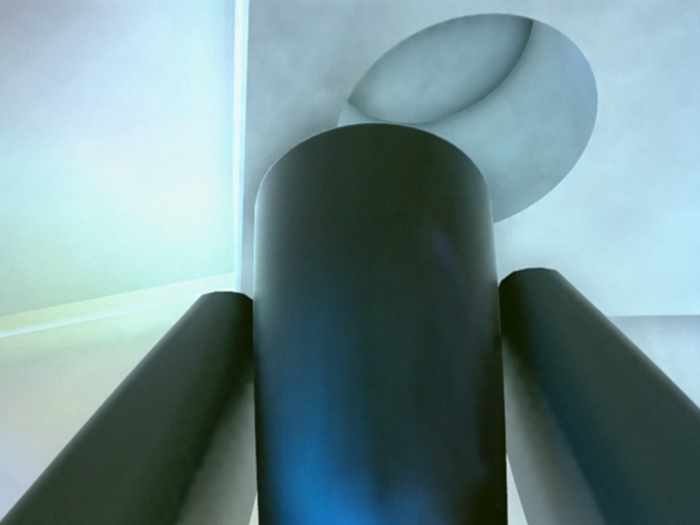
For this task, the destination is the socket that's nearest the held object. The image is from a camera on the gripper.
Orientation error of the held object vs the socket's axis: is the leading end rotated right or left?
right
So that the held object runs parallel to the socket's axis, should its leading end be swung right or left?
left
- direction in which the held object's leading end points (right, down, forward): [0.00, -0.75, 0.66]
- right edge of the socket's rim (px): (597, 96)
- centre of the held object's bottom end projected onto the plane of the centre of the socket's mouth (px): (362, 166)
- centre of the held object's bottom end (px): (372, 212)
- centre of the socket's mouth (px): (466, 137)
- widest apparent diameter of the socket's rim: 273 px
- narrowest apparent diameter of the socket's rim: 206 px
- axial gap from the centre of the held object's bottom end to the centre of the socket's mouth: 7.2 mm
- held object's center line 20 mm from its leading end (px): (378, 388)
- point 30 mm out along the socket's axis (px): (558, 376)
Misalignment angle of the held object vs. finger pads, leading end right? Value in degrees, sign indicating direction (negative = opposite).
-1
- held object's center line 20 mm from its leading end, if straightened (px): (408, 381)
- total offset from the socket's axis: 11.1 mm
